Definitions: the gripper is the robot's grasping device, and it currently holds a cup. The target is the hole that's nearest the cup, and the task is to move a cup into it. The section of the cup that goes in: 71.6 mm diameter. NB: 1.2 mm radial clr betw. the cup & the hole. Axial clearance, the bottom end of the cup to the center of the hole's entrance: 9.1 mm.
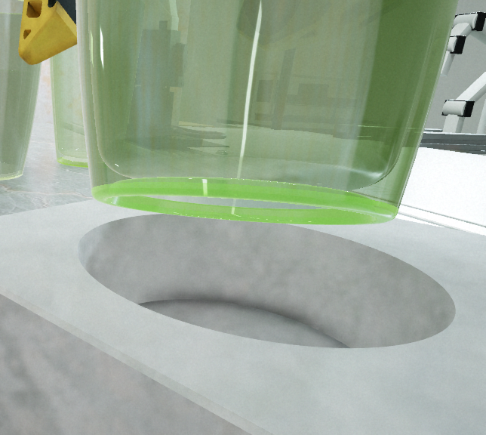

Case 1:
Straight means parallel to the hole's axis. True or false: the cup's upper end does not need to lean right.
false
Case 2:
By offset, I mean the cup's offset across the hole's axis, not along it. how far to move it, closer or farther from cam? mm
closer, 1.4 mm
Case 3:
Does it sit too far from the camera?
Yes.
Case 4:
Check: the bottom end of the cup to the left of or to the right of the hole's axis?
Left
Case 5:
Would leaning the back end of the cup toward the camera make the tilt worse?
No
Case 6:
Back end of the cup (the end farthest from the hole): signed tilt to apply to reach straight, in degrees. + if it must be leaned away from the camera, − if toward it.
-17°
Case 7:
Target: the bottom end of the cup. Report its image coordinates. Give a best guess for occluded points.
(230, 212)
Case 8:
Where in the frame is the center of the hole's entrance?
(246, 257)
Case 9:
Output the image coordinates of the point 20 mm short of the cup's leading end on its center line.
(237, 122)
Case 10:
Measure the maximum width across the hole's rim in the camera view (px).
383 px
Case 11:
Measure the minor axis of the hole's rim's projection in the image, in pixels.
118 px
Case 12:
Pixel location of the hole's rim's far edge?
(249, 218)
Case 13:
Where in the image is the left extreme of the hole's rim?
(87, 232)
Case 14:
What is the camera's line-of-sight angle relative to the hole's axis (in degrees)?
72°
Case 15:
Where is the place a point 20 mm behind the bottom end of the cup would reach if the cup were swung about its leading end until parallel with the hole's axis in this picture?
(243, 119)
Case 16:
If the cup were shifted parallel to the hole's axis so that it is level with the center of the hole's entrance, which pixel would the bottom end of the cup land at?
(225, 252)
